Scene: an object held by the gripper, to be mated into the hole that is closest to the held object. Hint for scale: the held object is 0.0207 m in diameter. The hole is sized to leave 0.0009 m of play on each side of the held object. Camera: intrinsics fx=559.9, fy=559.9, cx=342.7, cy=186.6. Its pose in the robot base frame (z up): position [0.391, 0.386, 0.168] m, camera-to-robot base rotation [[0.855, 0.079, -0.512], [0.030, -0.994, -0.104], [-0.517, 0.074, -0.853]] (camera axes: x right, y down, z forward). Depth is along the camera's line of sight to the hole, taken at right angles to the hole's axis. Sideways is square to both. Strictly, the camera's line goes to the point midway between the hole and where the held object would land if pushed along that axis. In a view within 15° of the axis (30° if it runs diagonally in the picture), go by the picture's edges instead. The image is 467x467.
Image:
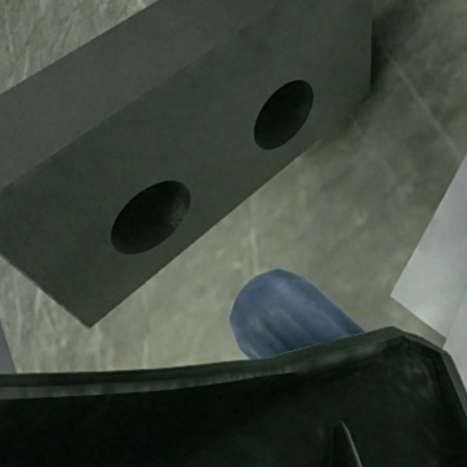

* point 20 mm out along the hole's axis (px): (203, 268)
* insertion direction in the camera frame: [-0.73, -0.57, 0.39]
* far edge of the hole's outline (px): (170, 235)
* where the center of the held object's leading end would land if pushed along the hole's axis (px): (160, 203)
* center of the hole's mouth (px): (152, 218)

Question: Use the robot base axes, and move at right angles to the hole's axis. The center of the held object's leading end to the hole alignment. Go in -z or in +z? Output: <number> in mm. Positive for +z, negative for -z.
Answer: 0.4

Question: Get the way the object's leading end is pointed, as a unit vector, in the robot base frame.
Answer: [-0.86, 0.50, 0.01]
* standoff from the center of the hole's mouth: 34.0 mm
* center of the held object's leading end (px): (251, 291)

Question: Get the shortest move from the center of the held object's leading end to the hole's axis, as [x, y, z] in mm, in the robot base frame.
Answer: [-2.3, -3.9, 0.4]
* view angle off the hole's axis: 55 degrees
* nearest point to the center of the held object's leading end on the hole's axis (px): (242, 307)

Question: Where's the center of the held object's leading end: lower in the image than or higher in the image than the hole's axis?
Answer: higher

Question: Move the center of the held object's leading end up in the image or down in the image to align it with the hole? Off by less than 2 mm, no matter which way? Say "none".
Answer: down
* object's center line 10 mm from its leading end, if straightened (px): (282, 321)
